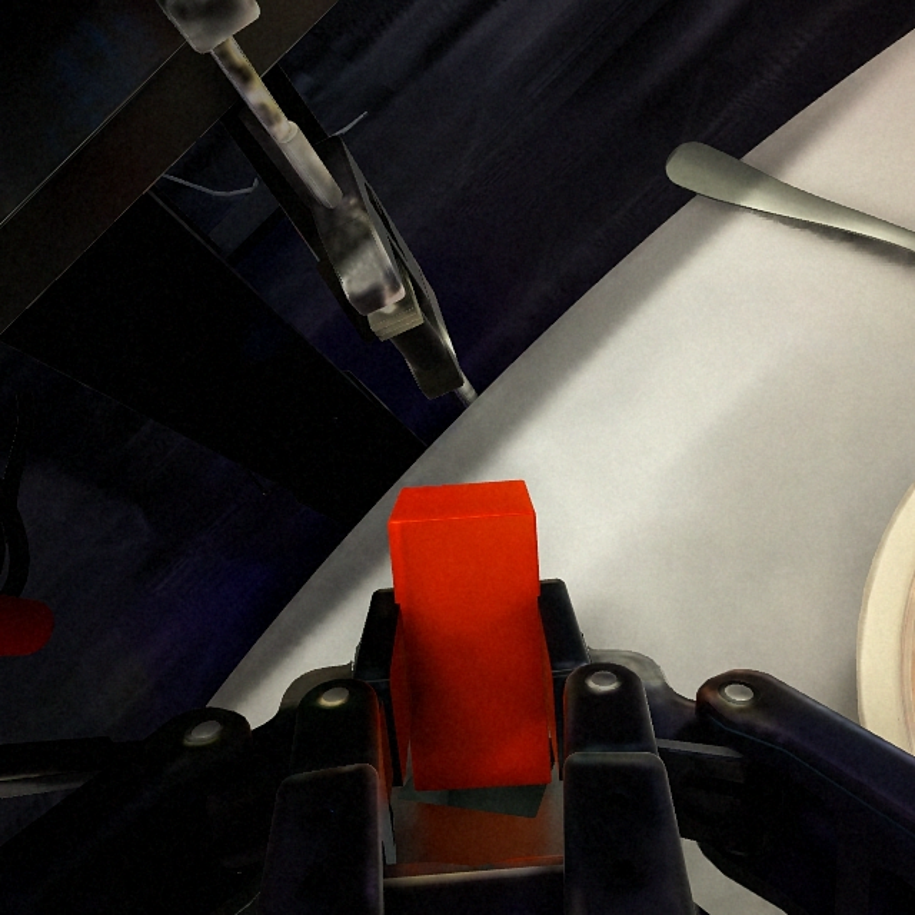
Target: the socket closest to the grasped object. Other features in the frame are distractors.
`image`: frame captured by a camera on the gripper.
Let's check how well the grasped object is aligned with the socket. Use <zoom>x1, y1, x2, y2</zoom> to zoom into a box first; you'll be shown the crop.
<zoom>320, 340, 850, 870</zoom>
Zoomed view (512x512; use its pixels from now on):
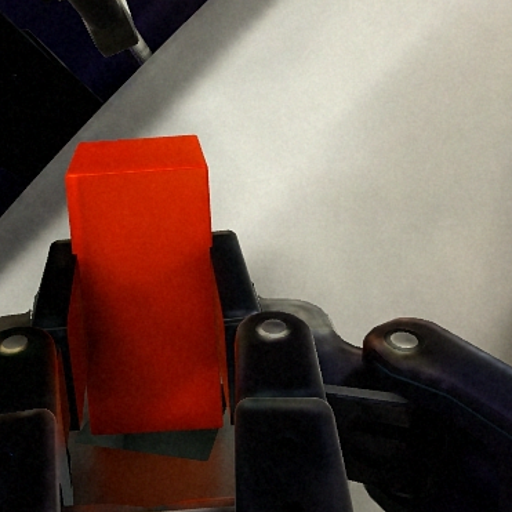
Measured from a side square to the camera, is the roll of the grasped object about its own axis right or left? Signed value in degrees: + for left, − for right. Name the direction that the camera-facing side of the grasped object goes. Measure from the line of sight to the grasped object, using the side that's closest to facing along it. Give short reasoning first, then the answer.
Across its leading end, its midline runs from [95, 397] to [217, 390]
Square to the camera, that would run from [95, 398] to [216, 389]
So it's rolled about 2° left
=> 2
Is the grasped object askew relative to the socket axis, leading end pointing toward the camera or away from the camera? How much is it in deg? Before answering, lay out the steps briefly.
Leading end at [156, 394]
50 mm back along its center line: [140, 192]
If it were straight, that would be at [142, 189]
The difference has a component of 2.7 px toward the camera
At about 1.11 px/mm, that's 2.7 / 1.11 = 2.4 mm
Its rear end leans asin(2.4 / 50) = 3° that way, so its leading end points away from the camera
=> away, 3 deg
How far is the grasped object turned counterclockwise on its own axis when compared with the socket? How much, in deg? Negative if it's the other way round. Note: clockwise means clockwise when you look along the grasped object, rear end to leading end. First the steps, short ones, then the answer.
Across its leading end, its midline runs from [95, 397] to [217, 390]
Matched to the socket, that would run from [99, 387] to [216, 401]
So it's rolled about 17° counterclockwise
=> 17
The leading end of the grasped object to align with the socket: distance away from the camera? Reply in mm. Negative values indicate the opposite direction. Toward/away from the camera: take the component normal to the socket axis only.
-4.9
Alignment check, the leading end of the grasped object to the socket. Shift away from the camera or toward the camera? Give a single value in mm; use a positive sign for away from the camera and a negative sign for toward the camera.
-4.9
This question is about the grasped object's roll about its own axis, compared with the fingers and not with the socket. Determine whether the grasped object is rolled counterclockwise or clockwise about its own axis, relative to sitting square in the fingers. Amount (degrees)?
clockwise, 1 deg
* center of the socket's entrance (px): [158, 412]
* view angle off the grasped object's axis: 57 deg
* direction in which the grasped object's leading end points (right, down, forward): [0.08, 0.98, 0.19]
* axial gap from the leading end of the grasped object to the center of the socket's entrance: 1.7 mm
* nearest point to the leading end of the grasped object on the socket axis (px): [157, 405]
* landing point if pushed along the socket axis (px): [156, 400]
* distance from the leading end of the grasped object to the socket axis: 4.9 mm
